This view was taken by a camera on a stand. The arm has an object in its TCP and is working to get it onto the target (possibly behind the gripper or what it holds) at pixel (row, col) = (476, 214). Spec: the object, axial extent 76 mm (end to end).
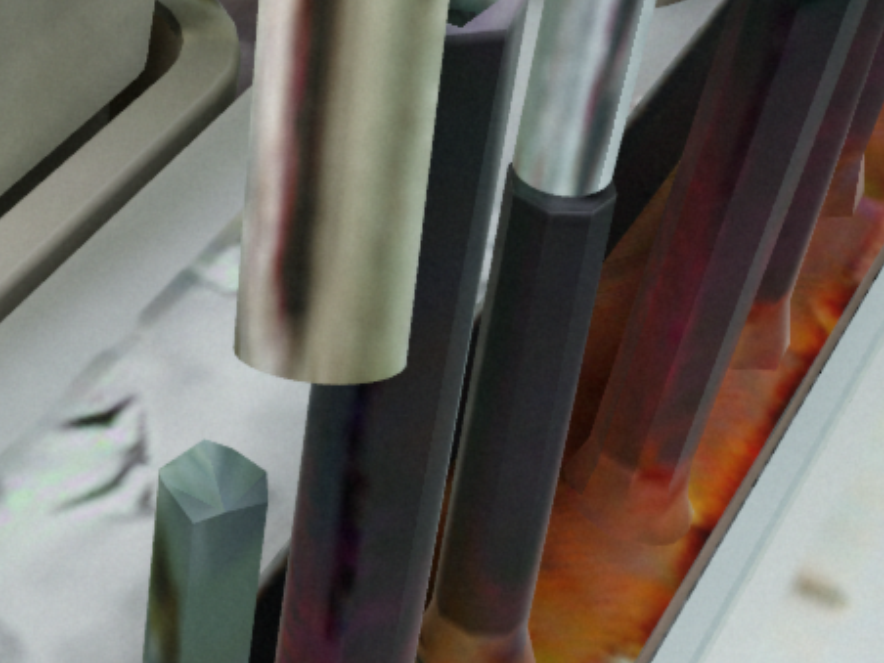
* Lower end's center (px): (319, 354)
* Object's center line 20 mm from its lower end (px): (347, 67)
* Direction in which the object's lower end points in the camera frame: [-0.06, 0.88, 0.47]
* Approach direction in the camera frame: [-0.06, 0.64, 0.77]
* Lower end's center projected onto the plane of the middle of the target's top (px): (300, 481)

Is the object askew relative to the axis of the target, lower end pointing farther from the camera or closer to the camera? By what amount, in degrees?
Closer, 22 degrees

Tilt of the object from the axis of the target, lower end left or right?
Right

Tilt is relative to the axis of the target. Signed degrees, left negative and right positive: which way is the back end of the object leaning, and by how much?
-2°
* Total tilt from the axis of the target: 22 degrees
